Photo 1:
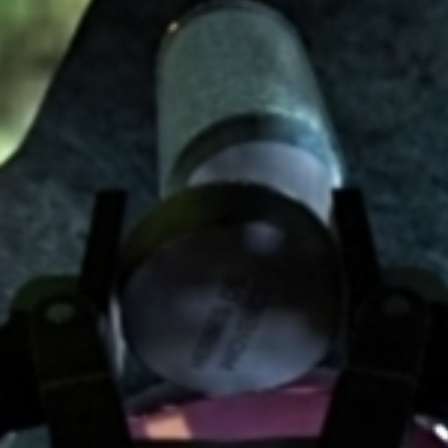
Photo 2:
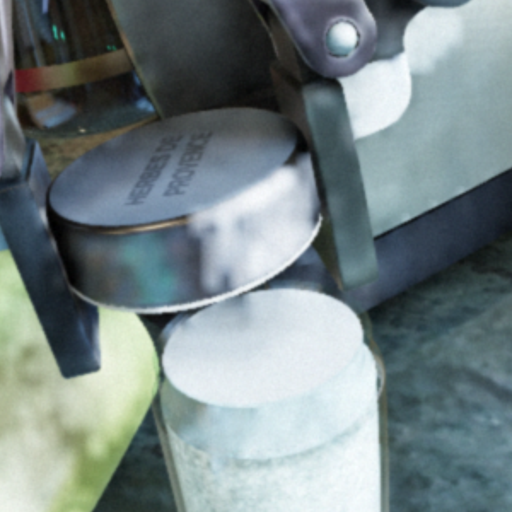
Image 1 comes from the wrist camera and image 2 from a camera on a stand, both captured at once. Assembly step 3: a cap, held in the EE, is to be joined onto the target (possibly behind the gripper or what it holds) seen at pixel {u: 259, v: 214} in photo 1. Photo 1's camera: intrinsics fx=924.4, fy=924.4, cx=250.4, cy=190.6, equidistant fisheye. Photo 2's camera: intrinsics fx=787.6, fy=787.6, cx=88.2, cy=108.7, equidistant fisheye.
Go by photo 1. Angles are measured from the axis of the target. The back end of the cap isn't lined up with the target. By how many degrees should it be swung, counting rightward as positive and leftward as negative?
+3°

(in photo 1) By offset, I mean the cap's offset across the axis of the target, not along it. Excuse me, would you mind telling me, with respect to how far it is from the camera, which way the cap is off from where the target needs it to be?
Too near the camera

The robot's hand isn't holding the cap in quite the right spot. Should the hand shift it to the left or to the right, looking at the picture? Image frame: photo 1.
It should shift it to the right.

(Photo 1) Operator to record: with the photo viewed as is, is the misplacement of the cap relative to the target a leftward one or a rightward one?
Leftward
